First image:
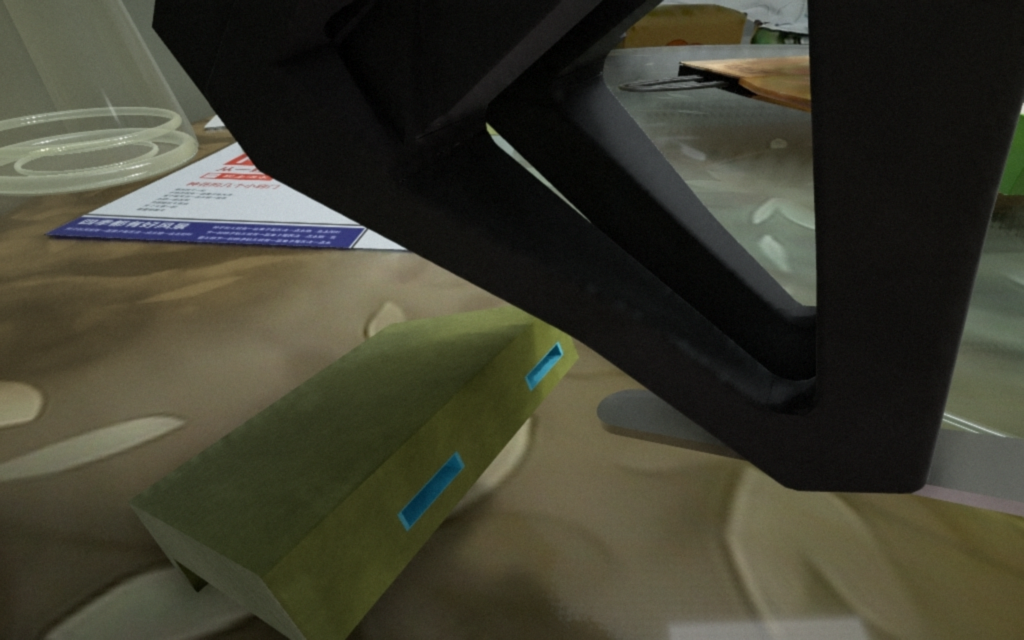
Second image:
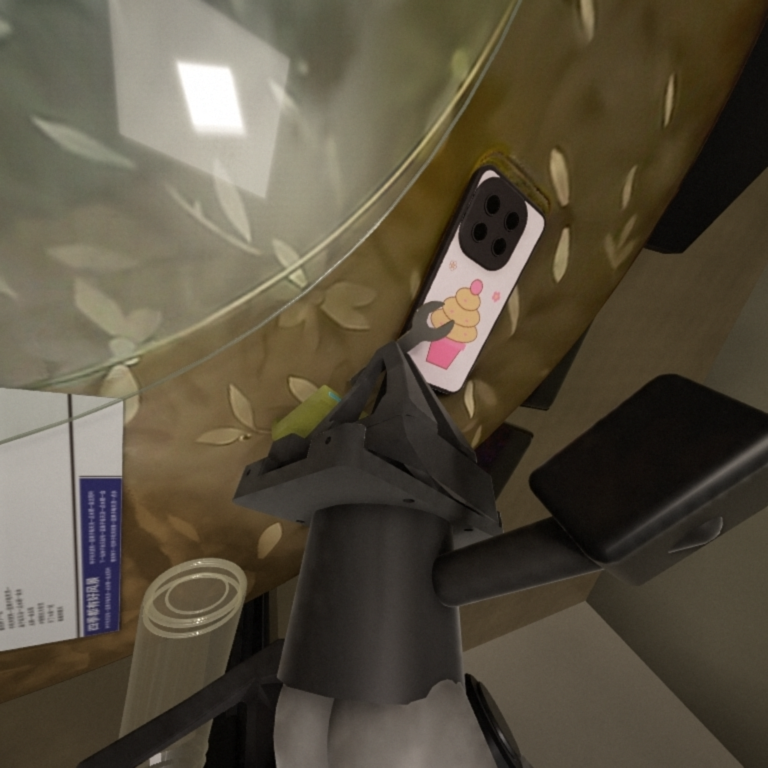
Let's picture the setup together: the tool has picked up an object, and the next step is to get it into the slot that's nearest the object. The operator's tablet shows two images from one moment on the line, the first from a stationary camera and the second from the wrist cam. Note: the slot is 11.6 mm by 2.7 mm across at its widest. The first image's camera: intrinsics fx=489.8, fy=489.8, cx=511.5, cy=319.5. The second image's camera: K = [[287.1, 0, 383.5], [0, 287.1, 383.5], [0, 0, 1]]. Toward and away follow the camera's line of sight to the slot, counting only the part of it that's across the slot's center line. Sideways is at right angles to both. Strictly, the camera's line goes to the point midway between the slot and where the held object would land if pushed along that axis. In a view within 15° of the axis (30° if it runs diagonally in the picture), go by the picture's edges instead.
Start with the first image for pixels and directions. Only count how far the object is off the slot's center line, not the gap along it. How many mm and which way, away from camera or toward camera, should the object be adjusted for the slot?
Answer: 1 mm toward the camera.

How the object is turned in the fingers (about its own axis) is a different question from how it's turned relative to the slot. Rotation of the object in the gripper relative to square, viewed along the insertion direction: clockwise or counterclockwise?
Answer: Clockwise

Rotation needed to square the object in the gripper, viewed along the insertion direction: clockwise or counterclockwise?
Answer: Counterclockwise

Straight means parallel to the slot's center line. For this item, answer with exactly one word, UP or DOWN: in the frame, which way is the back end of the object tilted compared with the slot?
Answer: DOWN

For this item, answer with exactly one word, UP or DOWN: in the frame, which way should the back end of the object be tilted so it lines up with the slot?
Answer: UP

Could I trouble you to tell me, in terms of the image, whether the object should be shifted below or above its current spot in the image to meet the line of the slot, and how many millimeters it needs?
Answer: Above, 8 mm
